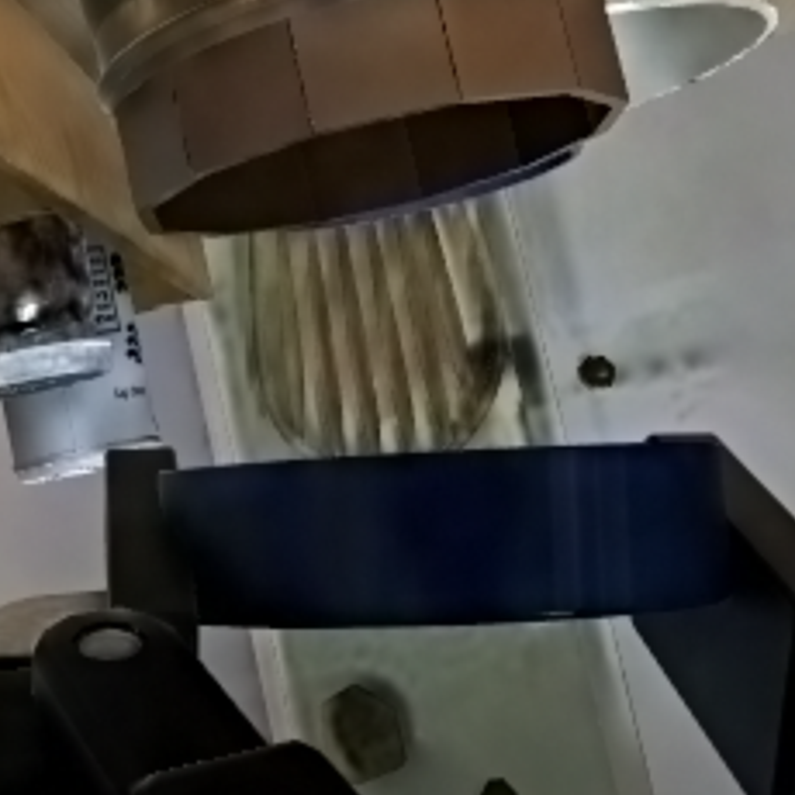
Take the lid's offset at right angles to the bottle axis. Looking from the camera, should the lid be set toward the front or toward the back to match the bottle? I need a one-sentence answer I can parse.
It should be set toward the front.

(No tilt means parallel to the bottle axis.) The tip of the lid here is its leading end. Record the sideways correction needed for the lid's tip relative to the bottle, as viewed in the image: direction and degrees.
Left, 8.6°

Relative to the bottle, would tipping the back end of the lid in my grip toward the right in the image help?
Yes

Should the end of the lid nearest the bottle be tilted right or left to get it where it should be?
left

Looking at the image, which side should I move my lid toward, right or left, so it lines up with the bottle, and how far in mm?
Right, 1.0 mm

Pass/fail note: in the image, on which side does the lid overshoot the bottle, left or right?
Left
